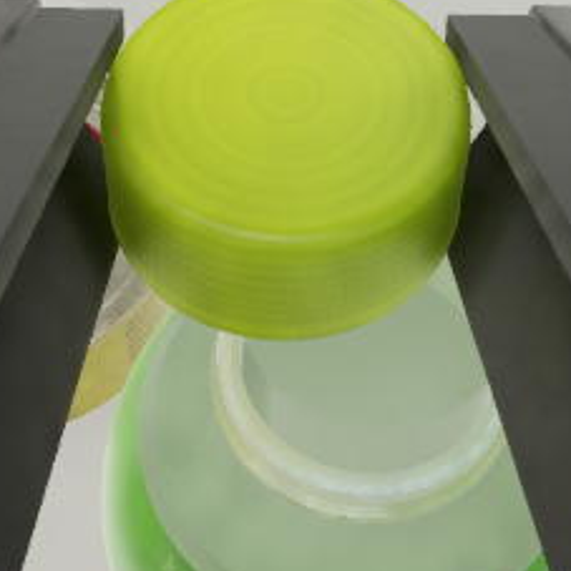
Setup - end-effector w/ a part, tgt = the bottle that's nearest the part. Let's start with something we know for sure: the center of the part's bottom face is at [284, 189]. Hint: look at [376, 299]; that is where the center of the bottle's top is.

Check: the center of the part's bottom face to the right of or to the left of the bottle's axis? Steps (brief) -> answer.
Bottom at [284, 189], bottle at [376, 299]
Gap along the axis ≈ 10.9 mm
Pushed straight on, it lands at [282, 249]
Its miss has a component of 97.4 px to the left
Scale that way ≈ 10.69 px/mm
Offset = 97.4 / 10.69 = 9.1 mm
Answer: left
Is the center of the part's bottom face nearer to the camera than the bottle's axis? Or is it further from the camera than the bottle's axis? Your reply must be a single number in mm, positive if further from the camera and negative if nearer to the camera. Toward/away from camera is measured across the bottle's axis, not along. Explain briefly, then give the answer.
Bottom at [284, 189], bottle at [376, 299]
Gap along the axis ≈ 10.9 mm
Pushed straight on, it lands at [282, 249]
Its miss has a component of 40.3 px further from the camera
Scale that way ≈ 9.45 px/mm
Offset = 40.3 / 9.45 = 4.3 mm
Answer: 4.3
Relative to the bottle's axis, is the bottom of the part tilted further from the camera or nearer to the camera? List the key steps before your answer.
Bottom at [284, 189]
10 mm back along its center line: [286, 116]
If it were straight, that would be at [286, 125]
The difference has a component of 9.0 px further from the camera
At about 10.23 px/mm, that's 9.0 / 10.23 = 0.9 mm
Its rear end leans asin(0.9 / 10) = 5° that way, so its bottom points nearer to the camera
Answer: nearer
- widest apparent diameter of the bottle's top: 277 px
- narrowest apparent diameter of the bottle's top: 245 px
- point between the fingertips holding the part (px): [283, 115]
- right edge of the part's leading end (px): [459, 204]
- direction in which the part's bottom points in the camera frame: [-0.01, 0.57, 0.82]
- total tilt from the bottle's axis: 5°
